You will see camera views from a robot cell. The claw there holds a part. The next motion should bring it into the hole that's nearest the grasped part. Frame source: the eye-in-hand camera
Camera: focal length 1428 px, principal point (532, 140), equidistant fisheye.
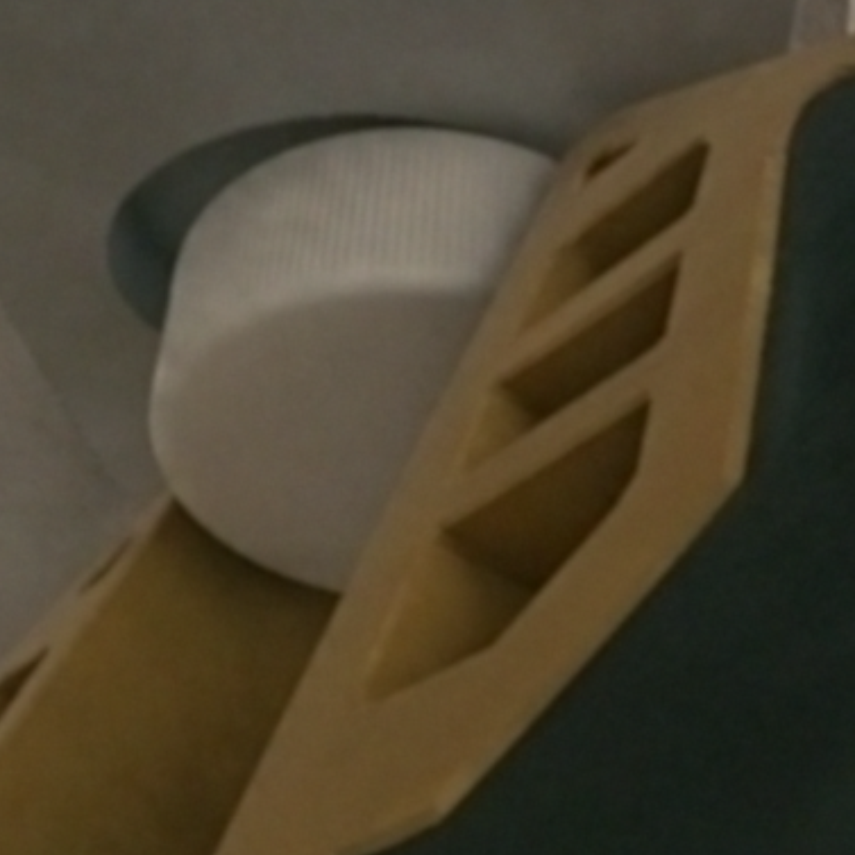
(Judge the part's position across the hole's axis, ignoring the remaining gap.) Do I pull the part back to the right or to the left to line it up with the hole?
left
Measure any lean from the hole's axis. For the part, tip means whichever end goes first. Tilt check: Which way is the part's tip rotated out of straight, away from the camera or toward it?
The tip is rotated 13° away from the camera.
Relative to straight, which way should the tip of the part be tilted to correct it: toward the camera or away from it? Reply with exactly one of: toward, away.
toward
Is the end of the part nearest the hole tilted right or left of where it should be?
right
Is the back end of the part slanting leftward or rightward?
It slants leftward.
